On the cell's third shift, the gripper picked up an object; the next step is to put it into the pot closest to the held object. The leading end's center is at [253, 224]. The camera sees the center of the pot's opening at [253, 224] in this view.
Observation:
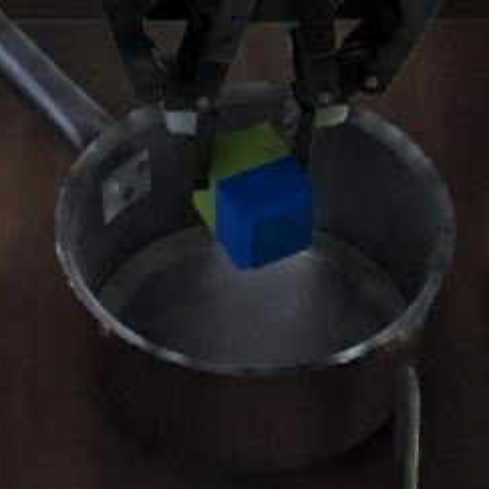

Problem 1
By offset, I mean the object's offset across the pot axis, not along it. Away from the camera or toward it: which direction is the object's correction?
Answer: Away from the camera.
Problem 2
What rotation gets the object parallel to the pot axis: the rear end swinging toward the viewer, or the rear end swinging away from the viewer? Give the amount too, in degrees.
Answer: Away, 1°
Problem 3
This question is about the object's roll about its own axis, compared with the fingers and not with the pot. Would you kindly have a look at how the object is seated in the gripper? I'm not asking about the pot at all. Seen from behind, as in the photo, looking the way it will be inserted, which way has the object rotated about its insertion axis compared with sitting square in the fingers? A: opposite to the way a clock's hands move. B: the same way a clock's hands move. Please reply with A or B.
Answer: A
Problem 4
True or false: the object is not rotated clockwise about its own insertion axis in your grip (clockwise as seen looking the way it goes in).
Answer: True
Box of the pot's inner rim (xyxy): [64, 90, 443, 367]
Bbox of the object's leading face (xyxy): [193, 176, 315, 274]
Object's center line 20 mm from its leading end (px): [254, 190]
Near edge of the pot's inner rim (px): [250, 367]
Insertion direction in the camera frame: [0.08, 0.69, 0.72]
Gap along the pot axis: 8.8 mm
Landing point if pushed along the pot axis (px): [253, 240]
